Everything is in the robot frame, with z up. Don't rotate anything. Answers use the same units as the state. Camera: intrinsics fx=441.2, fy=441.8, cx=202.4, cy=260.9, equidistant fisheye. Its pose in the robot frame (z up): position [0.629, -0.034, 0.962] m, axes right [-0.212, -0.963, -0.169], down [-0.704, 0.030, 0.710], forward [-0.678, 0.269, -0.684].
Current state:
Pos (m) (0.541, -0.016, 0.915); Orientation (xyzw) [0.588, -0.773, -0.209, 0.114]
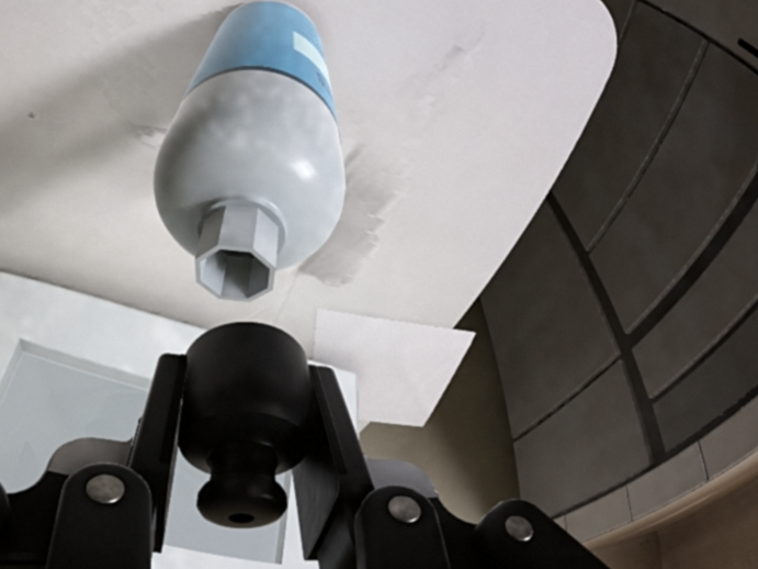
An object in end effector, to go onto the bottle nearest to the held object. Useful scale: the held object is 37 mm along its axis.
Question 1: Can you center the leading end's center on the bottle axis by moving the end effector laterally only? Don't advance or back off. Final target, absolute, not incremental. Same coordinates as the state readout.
(0.541, -0.010, 0.915)
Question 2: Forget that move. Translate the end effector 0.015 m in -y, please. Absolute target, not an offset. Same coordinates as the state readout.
(0.541, -0.031, 0.915)
